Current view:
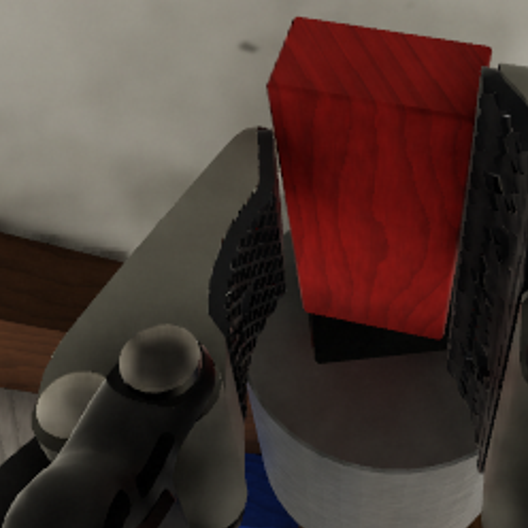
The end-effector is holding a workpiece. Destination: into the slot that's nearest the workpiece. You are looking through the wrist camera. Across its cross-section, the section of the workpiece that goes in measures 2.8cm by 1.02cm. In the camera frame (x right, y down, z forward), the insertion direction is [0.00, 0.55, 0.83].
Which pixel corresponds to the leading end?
(374, 316)

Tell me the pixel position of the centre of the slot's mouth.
(393, 320)

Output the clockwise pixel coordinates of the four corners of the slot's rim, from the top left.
(306, 295), (467, 278), (483, 345), (313, 364)

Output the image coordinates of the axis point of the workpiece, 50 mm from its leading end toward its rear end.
(378, 151)

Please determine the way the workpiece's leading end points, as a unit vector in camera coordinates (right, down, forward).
[0.02, 0.56, 0.83]

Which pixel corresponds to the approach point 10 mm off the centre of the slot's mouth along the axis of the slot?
(395, 294)

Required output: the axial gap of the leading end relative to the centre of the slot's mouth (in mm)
2.0 mm

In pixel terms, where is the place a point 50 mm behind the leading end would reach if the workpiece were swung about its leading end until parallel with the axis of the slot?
(384, 154)

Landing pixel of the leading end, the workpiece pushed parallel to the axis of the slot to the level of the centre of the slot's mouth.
(374, 321)

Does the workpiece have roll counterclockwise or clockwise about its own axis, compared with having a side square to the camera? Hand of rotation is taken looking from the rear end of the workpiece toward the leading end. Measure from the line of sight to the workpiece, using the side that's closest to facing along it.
Clockwise

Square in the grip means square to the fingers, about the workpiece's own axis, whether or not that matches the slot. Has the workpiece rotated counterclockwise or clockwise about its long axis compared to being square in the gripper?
Clockwise

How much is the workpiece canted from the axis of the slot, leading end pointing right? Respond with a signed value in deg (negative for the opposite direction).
1

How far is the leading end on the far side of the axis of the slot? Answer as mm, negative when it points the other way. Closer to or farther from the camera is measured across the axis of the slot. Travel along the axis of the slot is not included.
-0.6

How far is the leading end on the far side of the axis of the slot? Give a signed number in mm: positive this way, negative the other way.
-0.6

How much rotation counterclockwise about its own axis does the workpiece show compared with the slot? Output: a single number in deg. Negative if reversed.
-21

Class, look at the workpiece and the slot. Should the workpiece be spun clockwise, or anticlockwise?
anticlockwise

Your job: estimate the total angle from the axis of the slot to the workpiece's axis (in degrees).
1°
